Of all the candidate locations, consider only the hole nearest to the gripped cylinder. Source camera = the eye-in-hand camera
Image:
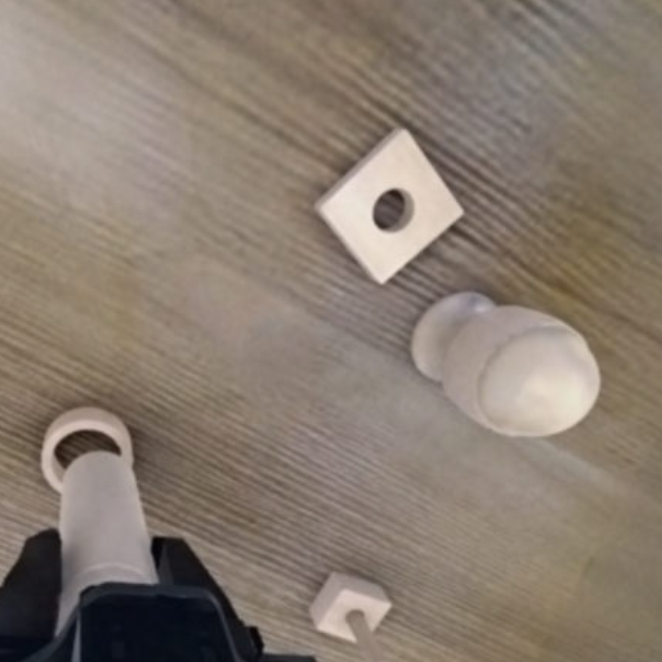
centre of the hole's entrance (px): [87, 462]
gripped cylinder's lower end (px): [99, 485]
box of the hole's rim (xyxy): [51, 430, 122, 492]
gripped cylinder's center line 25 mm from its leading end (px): [101, 511]
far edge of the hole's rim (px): [87, 493]
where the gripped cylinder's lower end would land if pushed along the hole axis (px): [98, 450]
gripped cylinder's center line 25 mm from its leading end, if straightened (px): [99, 520]
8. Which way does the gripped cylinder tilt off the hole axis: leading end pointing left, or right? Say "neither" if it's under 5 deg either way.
neither
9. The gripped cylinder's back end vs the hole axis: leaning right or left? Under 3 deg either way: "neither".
neither
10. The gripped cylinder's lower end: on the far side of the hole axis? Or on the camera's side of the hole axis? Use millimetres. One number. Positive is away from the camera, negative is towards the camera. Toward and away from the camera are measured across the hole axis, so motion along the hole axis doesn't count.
-5.7
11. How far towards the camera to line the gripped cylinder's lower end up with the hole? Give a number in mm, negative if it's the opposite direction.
-5.7
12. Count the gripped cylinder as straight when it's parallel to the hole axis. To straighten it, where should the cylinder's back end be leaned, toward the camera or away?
It should be leaned away from the camera.
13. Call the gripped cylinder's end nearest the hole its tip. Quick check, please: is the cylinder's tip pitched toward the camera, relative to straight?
No
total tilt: 8 deg
